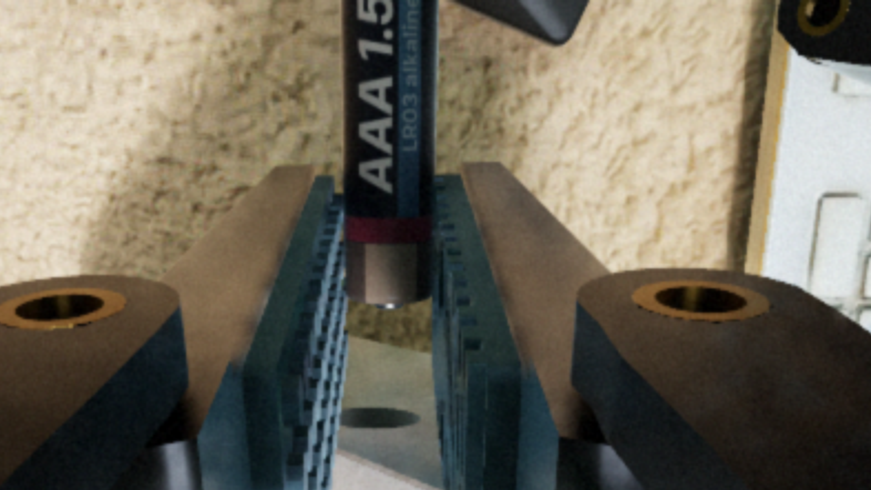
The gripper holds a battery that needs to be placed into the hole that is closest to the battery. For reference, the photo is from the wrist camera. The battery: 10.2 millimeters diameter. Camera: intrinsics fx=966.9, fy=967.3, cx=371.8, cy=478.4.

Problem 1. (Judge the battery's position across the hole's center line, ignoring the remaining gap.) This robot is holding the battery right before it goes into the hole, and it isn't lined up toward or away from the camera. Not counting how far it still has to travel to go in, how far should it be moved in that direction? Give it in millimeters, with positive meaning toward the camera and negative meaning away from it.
-7.4 mm
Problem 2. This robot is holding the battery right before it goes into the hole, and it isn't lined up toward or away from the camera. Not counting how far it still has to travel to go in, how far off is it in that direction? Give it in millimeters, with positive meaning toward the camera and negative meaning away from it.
+7.4 mm
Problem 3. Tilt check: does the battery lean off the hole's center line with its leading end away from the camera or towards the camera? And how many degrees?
away, 5°
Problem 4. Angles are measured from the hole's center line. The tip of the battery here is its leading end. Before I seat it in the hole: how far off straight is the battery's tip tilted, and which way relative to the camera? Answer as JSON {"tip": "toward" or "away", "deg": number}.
{"tip": "away", "deg": 5}
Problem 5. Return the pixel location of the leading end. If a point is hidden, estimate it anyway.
(388, 307)
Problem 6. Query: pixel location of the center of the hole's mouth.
(372, 417)
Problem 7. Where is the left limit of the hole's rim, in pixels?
(323, 416)
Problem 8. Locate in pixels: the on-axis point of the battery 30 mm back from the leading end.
(389, 21)
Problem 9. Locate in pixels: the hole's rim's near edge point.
(371, 428)
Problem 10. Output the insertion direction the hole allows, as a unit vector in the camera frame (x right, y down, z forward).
[-0.01, 0.96, 0.28]
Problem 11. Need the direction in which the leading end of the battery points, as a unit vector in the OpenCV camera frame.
[0.00, 0.93, 0.36]
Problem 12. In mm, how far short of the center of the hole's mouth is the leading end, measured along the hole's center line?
14.8 mm
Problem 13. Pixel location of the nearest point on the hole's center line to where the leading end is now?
(373, 300)
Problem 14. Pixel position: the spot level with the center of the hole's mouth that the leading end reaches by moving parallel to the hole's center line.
(386, 431)
